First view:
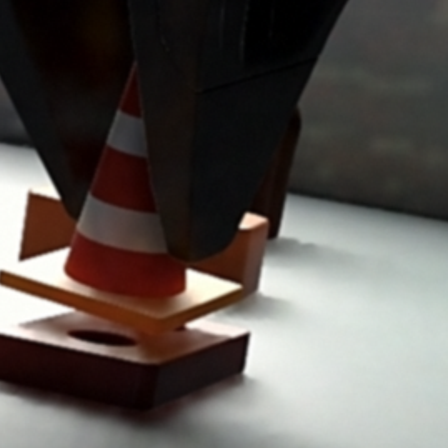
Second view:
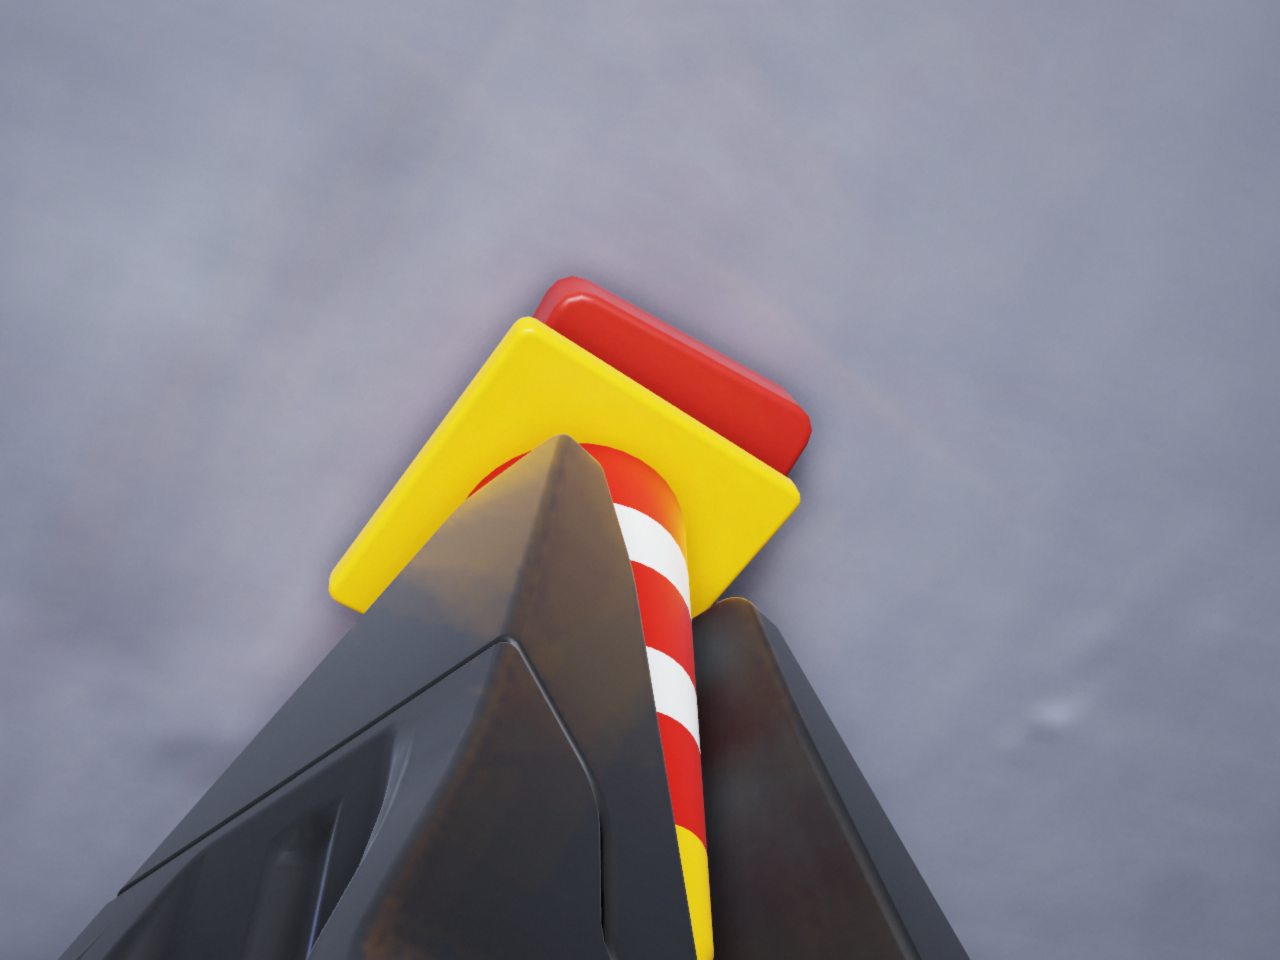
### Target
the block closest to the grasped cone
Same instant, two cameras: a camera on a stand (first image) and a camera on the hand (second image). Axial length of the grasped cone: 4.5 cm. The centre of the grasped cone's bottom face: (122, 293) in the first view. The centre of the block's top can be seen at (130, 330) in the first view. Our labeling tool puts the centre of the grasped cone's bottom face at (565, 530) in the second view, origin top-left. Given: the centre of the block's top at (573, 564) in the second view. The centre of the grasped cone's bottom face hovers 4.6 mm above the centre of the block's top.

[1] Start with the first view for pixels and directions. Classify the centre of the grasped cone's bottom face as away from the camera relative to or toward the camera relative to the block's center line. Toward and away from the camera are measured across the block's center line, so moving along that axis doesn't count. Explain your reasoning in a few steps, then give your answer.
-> The first view: leading end at (122, 293), block at (130, 330)
The second view: leading end at (565, 530), block at (573, 564)
Let g be the gap along the axis, d the offset away from the first view's camera, and s the offset to the right in the first view
s ≈ -2.0 mm
In the first view it looks 5.4 mm out along the axis: 0.98 g + 0.18 d = 5.4
In the second view it looks -2.9 mm out along the axis: 0.45 g - 0.83 d + 0.34 s = -2.9
Solving: g = 4.6 mm, d = 5.1 mm
So: away
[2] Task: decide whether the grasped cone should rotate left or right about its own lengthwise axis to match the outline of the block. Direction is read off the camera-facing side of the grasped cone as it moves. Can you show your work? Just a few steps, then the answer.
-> Across its leading end, its midline runs from (44, 269) to (203, 318)
Matched to the block, that would run from (39, 270) to (207, 316)
So it's rolled about 6° left
So: right
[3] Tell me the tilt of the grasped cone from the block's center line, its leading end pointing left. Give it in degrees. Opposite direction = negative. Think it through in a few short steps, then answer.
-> Leading end at (122, 293)
20 mm back along its center line: (143, 169)
If it were straight, that would be at (142, 166)
The difference has a component of 2.4 px right
At about 6.69 px/mm, that's 2.4 / 6.69 = 0.4 mm
Its tail end leans asin(0.4 / 20) = 1° that way, so its leading end points left
So: 1
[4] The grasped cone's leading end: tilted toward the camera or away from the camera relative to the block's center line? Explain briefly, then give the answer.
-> If it were straight, the grasped cone would be seen about 81° from end-on
It's seen about 73° from end-on
Its tail end leans 81 - 73 = 8° toward the camera, so its leading end points away from the camera
So: away
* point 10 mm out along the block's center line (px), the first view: (140, 265)
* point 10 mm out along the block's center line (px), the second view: (588, 619)
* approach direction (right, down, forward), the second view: [-0.17, -0.37, 0.91]
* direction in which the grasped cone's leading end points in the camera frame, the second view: [-0.17, -0.49, 0.85]
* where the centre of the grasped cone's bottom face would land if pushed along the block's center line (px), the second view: (559, 508)
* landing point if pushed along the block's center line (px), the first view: (118, 322)
